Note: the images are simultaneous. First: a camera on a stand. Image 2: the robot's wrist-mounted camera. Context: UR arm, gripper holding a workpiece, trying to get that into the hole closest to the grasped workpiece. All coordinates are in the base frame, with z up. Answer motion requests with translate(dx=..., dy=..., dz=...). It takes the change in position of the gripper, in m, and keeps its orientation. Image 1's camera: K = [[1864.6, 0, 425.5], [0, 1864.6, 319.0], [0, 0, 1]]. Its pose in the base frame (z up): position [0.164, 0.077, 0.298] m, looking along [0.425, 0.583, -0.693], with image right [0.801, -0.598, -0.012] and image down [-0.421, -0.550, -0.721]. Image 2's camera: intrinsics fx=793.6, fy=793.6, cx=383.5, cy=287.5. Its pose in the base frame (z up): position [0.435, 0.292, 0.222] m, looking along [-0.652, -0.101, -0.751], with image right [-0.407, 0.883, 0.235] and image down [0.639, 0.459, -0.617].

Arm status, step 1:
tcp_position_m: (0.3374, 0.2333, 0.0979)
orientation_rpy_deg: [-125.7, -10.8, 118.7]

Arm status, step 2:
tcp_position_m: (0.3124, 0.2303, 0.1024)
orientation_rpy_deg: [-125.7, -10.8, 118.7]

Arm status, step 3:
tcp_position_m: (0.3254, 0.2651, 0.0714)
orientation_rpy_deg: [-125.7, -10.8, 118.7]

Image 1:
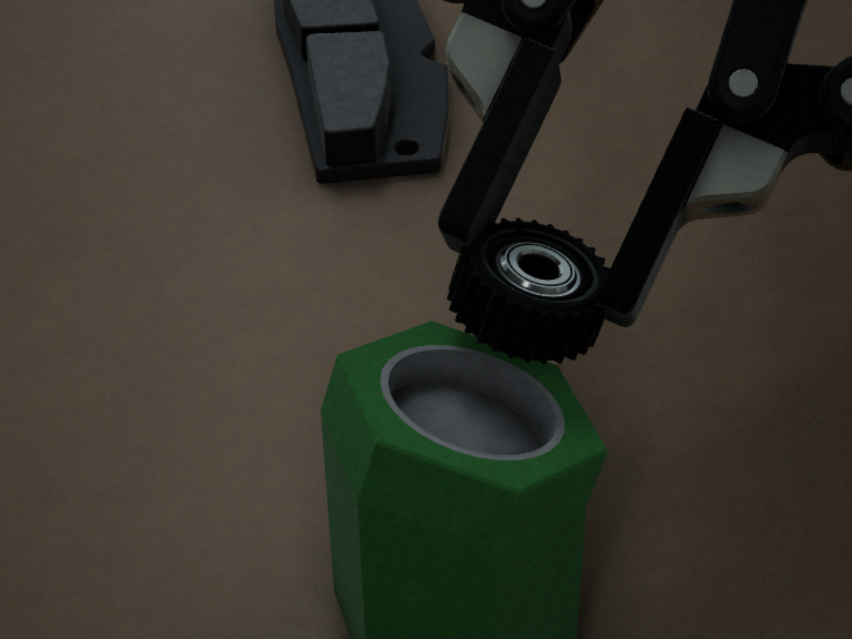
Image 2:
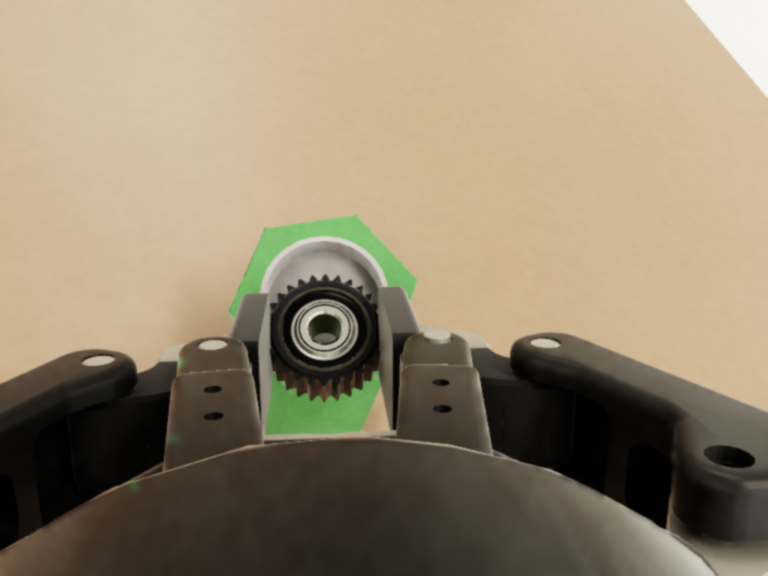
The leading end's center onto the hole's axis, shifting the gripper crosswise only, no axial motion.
translate(dx=-0.0145, dy=-0.0086, dz=0.0054)
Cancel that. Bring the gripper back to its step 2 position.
translate(dx=-0.0130, dy=-0.0348, dz=0.0310)
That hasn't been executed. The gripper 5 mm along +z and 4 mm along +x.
translate(dx=0.0040, dy=0.0000, dz=0.0050)
